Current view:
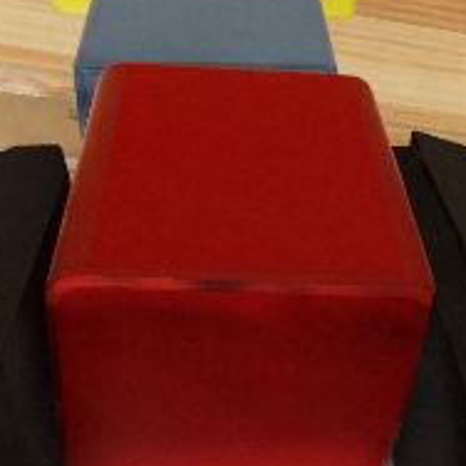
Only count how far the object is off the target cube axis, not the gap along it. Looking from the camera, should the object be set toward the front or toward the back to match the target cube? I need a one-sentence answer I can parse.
It should be set toward the back.

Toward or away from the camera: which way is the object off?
Toward the camera

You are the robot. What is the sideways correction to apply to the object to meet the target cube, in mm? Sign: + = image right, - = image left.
-2.8 mm

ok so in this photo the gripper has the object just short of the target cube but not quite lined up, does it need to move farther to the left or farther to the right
farther to the left

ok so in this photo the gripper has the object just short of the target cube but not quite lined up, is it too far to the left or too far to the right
too far to the right

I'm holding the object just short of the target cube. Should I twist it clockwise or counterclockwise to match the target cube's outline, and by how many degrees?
Counterclockwise, 2.7 degrees.

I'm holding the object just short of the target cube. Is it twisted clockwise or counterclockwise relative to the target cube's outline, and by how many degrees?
Clockwise, 2.7 degrees.

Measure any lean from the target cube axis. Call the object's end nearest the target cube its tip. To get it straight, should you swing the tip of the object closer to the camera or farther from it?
closer

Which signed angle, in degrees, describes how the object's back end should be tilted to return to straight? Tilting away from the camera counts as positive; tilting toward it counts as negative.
+4.4°

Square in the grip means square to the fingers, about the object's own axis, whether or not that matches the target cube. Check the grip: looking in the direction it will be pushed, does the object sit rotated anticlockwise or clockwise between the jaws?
It sits rotated clockwise between the jaws.

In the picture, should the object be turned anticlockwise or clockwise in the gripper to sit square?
anticlockwise
